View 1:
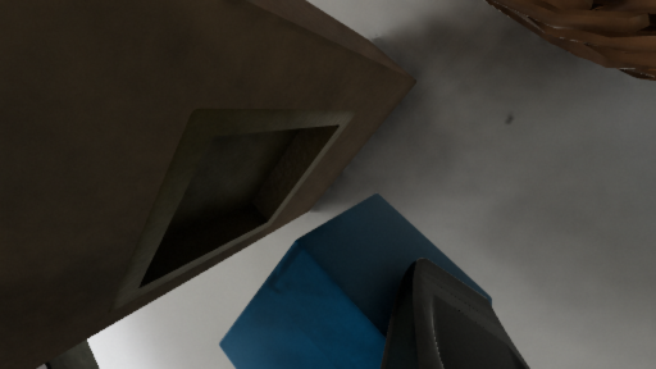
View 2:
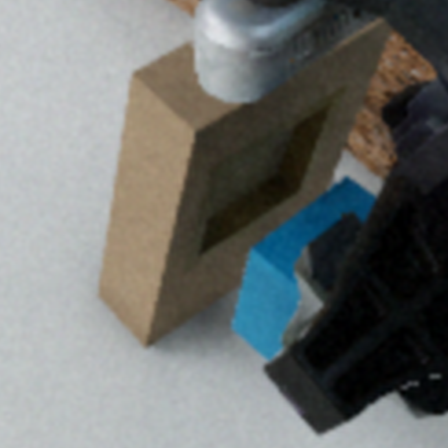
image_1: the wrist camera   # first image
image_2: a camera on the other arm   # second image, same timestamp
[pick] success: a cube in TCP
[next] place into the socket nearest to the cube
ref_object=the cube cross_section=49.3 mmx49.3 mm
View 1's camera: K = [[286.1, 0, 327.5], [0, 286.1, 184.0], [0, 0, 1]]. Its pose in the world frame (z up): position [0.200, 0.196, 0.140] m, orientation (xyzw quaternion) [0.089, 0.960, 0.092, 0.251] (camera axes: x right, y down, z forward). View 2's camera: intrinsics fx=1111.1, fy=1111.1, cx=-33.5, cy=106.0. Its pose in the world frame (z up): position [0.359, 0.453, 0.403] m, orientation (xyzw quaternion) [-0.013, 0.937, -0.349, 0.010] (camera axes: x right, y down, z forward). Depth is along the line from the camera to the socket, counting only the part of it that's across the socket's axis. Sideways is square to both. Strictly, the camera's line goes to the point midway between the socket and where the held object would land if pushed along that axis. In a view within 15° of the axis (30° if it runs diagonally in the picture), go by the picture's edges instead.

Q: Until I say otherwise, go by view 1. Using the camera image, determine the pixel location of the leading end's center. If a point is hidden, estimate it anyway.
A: [305, 260]
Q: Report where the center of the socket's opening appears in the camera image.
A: [251, 197]
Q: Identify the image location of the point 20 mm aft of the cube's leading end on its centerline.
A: [348, 308]
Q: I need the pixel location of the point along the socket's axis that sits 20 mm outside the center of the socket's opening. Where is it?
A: [295, 246]
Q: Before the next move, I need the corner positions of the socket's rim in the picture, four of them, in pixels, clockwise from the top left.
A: [211, 136], [340, 124], [267, 222], [137, 289]
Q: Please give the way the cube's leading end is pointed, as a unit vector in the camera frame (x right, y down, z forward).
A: [-0.69, -0.67, 0.26]
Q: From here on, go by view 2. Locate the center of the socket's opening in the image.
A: [262, 181]
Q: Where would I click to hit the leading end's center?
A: [287, 253]
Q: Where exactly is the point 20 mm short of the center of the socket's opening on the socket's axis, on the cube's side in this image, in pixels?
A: [303, 218]
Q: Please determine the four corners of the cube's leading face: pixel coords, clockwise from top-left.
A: [250, 248], [347, 174], [319, 257], [230, 328]
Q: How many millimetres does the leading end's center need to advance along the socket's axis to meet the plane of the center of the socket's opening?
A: 23.8 mm
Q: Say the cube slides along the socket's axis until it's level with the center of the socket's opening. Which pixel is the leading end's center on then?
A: [240, 208]
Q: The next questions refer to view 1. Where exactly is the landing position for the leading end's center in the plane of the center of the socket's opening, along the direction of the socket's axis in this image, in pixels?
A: [258, 207]
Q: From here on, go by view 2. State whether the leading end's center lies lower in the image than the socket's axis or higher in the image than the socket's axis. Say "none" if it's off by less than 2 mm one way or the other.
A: Lower
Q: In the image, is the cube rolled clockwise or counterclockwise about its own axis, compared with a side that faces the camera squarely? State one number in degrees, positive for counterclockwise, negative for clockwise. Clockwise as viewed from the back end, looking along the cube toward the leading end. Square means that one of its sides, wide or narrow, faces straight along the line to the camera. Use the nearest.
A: -34
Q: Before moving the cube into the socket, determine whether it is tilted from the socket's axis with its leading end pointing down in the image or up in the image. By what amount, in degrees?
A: 4 degrees down
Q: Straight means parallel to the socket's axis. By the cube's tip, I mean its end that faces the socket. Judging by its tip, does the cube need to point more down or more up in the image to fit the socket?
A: up
